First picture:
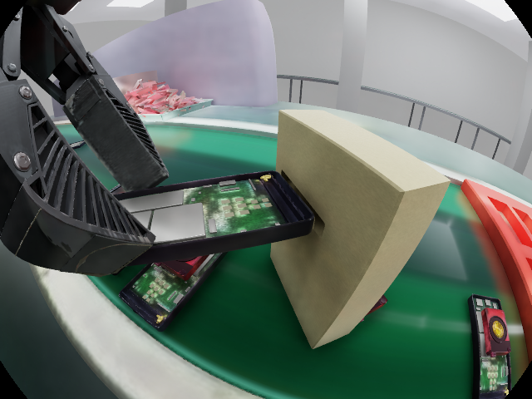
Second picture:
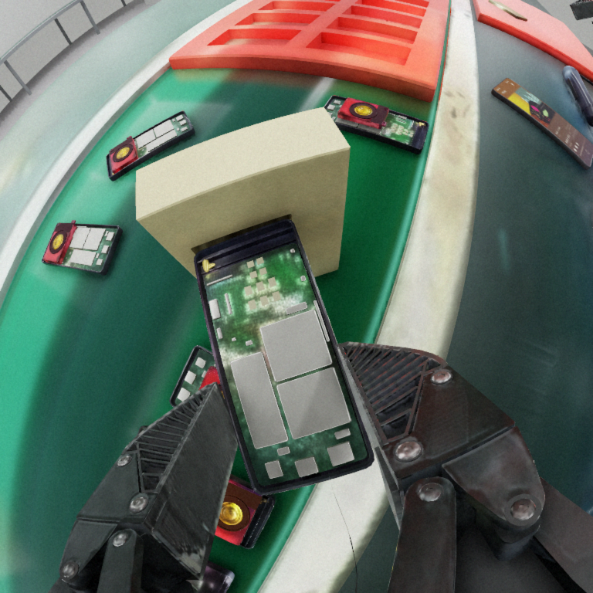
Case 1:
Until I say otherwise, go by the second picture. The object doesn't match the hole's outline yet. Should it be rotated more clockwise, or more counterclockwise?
It should be rotated more clockwise.
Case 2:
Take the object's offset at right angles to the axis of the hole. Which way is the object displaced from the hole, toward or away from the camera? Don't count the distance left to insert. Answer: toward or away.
toward
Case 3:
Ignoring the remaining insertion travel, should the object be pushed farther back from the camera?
Yes.
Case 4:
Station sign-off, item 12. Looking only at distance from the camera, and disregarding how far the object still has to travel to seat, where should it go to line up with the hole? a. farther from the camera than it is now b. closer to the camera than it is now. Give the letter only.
a
